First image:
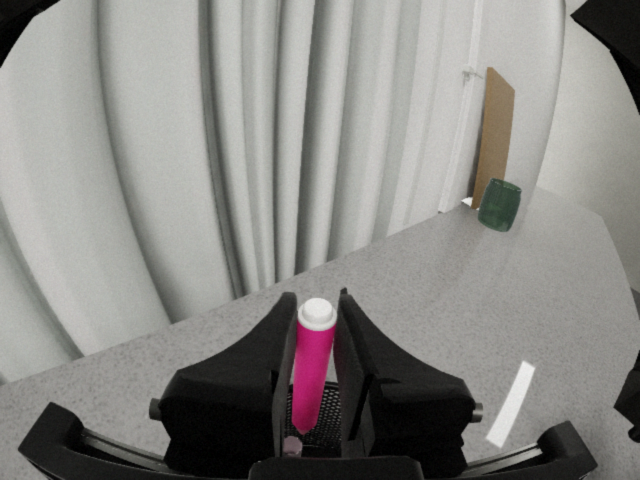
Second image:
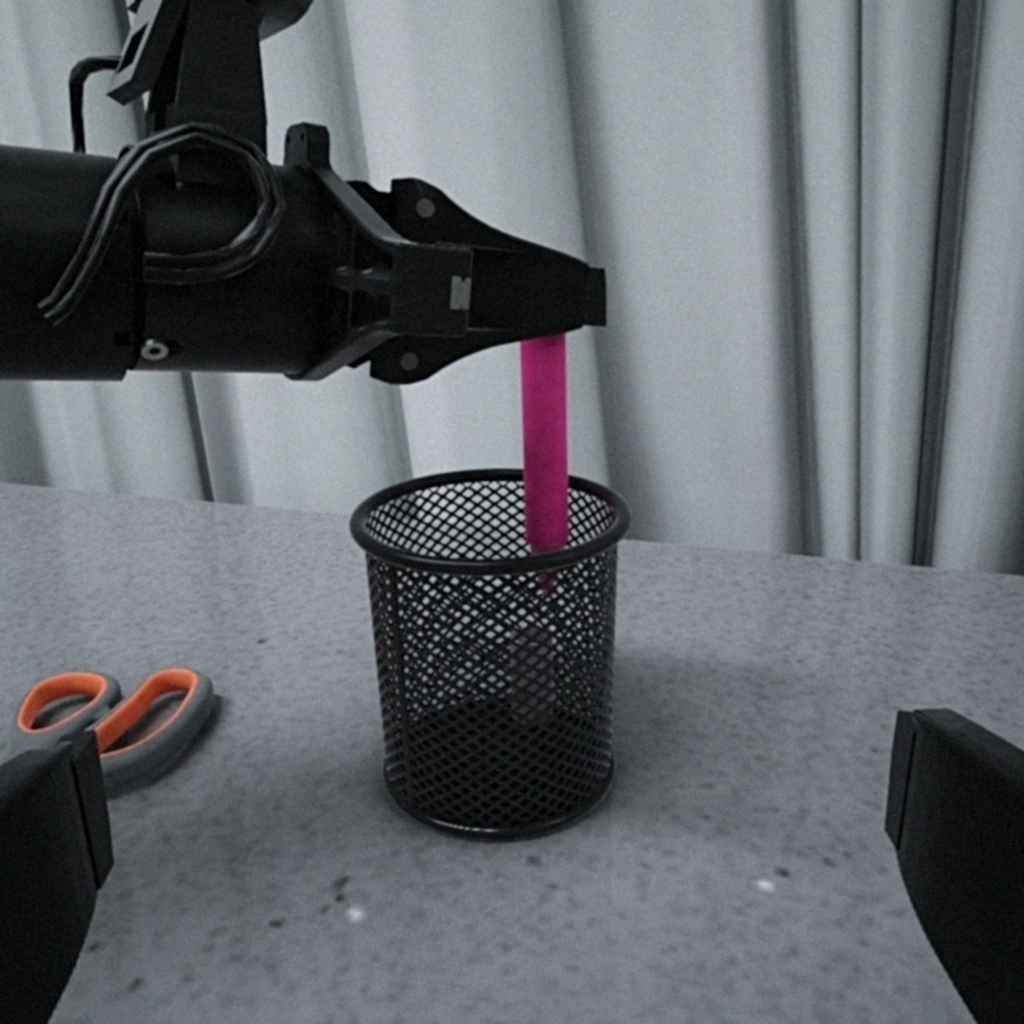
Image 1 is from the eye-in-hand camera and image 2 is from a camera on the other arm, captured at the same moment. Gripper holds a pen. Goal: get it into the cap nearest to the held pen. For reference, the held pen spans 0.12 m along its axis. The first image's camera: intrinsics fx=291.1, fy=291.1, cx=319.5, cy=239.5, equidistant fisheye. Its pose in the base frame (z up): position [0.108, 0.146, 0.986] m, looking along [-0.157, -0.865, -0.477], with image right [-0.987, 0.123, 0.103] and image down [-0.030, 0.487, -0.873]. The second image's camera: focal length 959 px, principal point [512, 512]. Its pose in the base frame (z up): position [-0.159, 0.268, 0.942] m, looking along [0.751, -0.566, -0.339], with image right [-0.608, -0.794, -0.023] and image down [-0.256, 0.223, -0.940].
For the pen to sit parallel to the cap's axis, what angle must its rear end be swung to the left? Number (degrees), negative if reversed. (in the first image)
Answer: -1
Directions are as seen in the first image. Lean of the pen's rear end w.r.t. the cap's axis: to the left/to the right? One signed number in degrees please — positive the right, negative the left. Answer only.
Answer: -1
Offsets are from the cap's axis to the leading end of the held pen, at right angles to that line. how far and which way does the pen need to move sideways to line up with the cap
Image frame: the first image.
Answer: 7 mm left
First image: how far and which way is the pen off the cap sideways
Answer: 7 mm right
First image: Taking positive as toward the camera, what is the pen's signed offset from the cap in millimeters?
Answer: -4 mm
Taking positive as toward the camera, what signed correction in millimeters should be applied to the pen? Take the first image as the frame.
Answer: +4 mm
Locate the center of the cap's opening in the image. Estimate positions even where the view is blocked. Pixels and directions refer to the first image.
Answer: [291, 445]
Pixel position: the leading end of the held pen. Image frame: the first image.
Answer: [302, 433]
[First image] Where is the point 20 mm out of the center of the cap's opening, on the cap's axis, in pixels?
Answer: [292, 435]
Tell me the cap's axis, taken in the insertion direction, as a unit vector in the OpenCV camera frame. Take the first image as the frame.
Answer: [-0.10, 0.87, 0.48]
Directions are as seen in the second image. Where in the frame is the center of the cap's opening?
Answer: [531, 635]
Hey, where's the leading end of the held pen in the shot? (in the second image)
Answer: [548, 597]
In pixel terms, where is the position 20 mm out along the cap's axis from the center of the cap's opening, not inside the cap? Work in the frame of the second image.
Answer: [530, 586]
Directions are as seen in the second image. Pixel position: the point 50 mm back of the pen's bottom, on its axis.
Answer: [545, 466]
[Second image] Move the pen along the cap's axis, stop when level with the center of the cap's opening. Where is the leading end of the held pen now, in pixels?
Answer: [549, 640]
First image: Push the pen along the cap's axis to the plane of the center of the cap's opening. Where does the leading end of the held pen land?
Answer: [301, 441]
